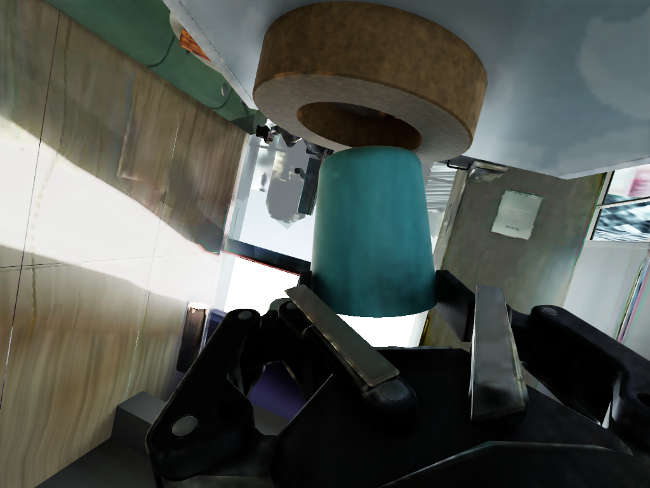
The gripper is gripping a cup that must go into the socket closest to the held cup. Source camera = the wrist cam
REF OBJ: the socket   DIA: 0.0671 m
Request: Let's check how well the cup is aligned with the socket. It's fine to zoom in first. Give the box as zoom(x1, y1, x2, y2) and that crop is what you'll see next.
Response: zoom(240, 100, 510, 370)
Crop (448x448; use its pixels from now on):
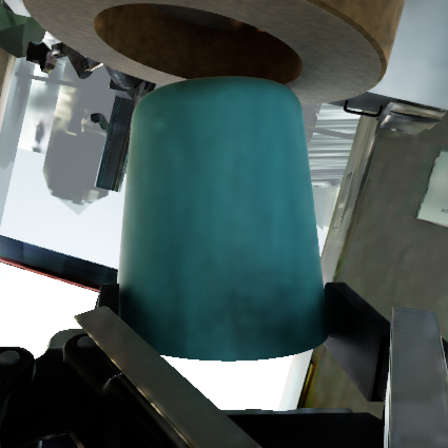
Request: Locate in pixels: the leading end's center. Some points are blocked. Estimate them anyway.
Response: (214, 90)
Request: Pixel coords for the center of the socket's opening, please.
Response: (196, 52)
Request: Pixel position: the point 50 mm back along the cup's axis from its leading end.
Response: (216, 232)
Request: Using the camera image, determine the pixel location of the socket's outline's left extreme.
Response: (94, 30)
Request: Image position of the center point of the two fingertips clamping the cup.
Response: (217, 297)
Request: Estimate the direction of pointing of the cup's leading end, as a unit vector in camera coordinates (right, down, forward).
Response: [-0.03, -1.00, -0.09]
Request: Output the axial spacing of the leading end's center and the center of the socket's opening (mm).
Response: 6.6 mm
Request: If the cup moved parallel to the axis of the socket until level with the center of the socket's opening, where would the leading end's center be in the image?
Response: (219, 71)
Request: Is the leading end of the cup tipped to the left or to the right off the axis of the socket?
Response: Left
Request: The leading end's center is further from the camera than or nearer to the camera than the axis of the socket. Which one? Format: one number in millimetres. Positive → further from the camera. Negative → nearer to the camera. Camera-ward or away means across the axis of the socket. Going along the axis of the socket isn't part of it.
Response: +14.5
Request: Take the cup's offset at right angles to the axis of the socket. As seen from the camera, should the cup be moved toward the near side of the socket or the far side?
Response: near
